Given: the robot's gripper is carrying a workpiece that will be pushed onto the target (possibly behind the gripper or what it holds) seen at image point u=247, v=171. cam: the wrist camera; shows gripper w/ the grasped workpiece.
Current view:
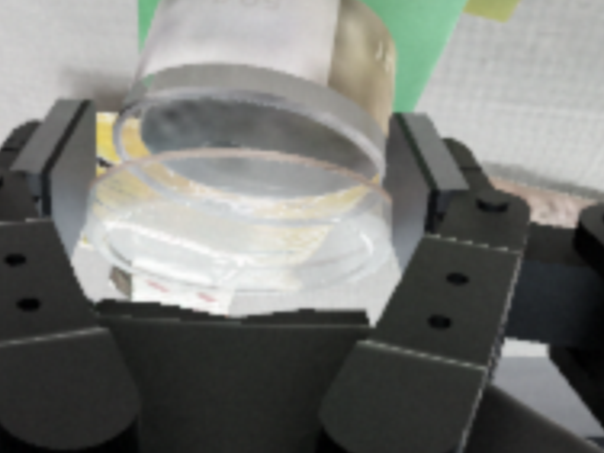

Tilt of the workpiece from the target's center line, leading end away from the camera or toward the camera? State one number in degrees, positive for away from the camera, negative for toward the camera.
-1

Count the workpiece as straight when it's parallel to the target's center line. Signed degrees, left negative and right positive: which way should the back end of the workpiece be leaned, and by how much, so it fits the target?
-8°
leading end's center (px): (240, 217)
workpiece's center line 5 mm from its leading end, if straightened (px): (235, 239)
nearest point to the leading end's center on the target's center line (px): (237, 217)
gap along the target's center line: 1.07 cm
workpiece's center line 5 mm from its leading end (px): (239, 240)
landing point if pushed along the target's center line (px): (250, 171)
